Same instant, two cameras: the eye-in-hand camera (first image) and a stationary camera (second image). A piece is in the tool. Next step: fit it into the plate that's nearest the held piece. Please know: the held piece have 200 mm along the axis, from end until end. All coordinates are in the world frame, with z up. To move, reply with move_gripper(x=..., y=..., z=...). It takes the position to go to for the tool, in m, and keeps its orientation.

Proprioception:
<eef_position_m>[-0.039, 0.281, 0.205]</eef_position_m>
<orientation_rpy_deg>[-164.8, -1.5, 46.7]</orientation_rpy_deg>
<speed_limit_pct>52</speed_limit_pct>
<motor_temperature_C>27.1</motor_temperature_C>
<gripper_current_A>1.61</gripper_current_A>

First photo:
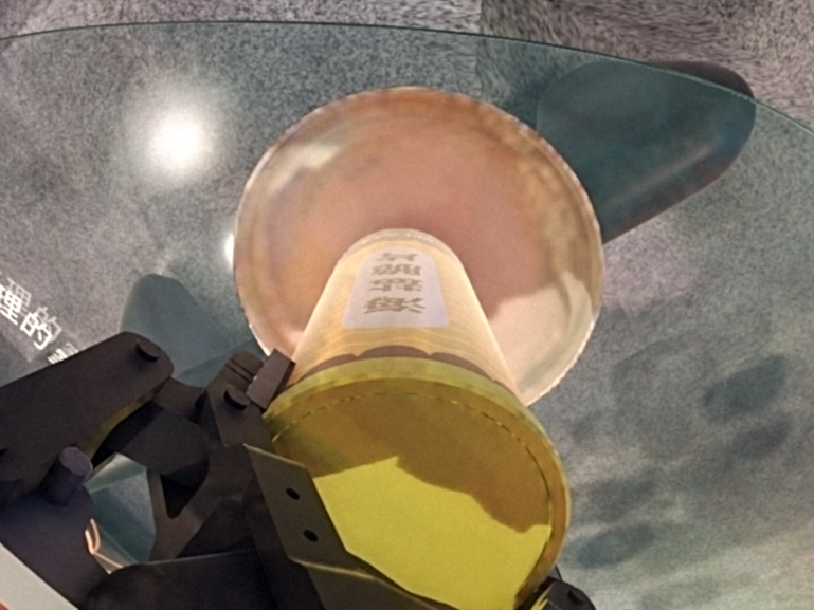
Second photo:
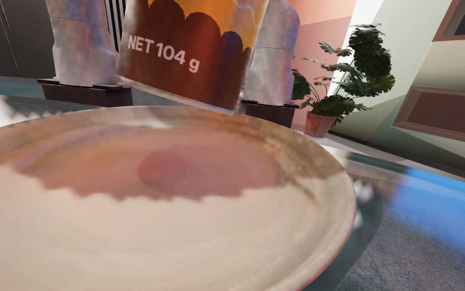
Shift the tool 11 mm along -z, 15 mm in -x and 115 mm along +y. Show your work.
Now at [-0.039, 0.281, 0.205]
Move by [-0.015, 0.115, -0.011]
x: -0.039 - 0.015 = -0.054
y: 0.281 + 0.115 = 0.396
z: 0.205 - 0.011 = 0.194
So: move_gripper(x=-0.054, y=0.396, z=0.194)
